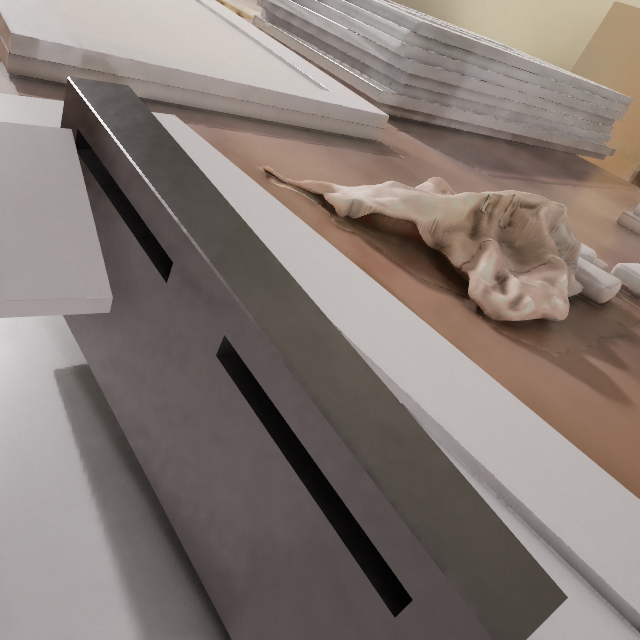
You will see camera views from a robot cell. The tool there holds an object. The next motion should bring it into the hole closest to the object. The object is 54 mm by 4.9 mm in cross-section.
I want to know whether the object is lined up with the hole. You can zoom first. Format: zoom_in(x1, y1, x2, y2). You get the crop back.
zoom_in(0, 80, 290, 370)
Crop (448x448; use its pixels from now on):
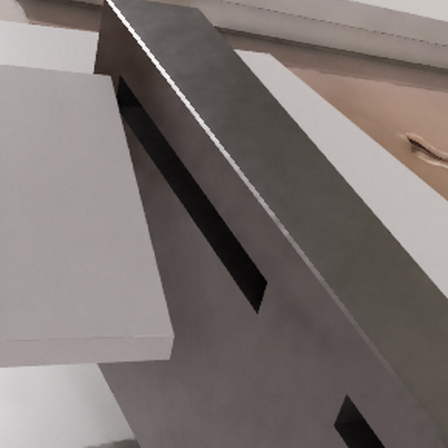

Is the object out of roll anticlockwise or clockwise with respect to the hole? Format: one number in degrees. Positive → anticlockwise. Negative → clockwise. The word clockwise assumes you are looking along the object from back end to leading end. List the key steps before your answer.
Across its leading end, its midline runs from [135, 216] to [139, 190]
Matched to the hole, that would run from [136, 218] to [138, 189]
So it's rolled about 8° clockwise
Final answer: -8

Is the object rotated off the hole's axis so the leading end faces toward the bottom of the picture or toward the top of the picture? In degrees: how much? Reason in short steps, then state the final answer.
Leading end at [137, 203]
10 mm back along its center line: [60, 201]
If it were straight, that would be at [63, 204]
The difference has a component of 2.8 px toward the top of the picture
At about 7.5 px/mm, that's 2.8 / 7.5 = 0.4 mm
Its back end leans asin(0.4 / 10) = 2° that way, so its leading end points toward the bottom of the picture
Final answer: Down, 2 degrees

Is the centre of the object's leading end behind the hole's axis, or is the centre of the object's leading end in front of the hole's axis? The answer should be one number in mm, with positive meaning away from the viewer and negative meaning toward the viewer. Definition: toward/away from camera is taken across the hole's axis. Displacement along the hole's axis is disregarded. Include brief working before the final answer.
Leading end at [137, 203], hole at [182, 183]
Gap along the axis ≈ 7.6 mm
Pushed straight in, it lands at [188, 203]
Its miss has a component of 4.9 px toward the viewer
Scale that way ≈ 2.91 px/mm
Offset = 4.9 / 2.91 = 1.7 mm
Final answer: -1.7

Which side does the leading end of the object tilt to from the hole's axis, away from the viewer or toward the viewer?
Toward

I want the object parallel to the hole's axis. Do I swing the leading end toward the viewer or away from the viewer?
Away
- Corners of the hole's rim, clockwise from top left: [119, 74], [267, 282], [257, 314], [114, 105]
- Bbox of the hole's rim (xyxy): [114, 74, 267, 314]
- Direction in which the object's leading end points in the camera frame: [0.85, -0.06, 0.52]
